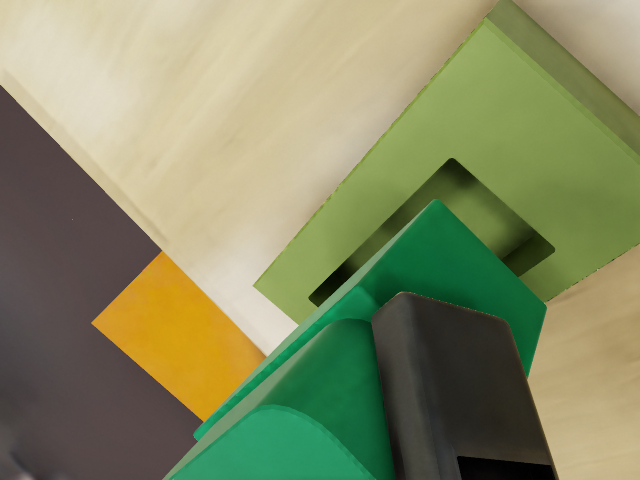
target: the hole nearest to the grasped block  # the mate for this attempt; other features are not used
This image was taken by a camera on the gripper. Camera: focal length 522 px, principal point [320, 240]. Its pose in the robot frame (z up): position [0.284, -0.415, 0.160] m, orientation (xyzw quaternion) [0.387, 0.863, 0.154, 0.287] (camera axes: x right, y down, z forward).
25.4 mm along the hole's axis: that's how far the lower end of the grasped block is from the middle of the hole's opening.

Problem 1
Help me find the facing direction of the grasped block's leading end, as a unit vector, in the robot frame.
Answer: [-0.01, 0.14, -0.99]
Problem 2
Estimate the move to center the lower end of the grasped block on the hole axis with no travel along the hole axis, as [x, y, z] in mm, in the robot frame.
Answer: [2.7, 1.1, 0.0]
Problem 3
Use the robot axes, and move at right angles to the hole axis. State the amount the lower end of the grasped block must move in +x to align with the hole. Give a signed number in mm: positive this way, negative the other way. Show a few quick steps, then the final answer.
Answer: Move right ≈ 0.0 mm, along [-0.38, 0.93, 0.00]
Move away from the camera ≈ 2.9 mm, along [0.93, 0.38, 0.00]
x: 0.0 × -0.38 + 2.9 × 0.93 = 2.7 mm
Answer: +2.7
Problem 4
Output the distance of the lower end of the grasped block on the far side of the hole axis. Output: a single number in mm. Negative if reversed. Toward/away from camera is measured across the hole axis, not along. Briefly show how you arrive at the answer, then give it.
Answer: Leading end at [394, 327], hole at [415, 277]
Gap along the axis ≈ 25.4 mm
Pushed straight in, it lands at [418, 269]
Its miss has a component of 8.7 px toward the camera
Scale that way ≈ 2.95 px/mm
Offset = 8.7 / 2.95 = 2.9 mm
Answer: -2.9
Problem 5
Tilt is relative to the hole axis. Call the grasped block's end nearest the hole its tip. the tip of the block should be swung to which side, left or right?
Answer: left
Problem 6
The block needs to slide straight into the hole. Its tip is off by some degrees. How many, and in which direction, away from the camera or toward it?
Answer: 3 degrees, away from the camera.
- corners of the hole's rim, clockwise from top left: [306, 298], [451, 156], [557, 250], [388, 367]
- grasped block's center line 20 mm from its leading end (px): [358, 378]
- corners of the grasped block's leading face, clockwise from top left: [283, 340], [436, 196], [549, 308], [362, 423]
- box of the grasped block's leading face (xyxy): [283, 196, 549, 423]
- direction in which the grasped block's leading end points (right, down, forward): [0.48, -0.40, 0.78]
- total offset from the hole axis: 2.9 mm
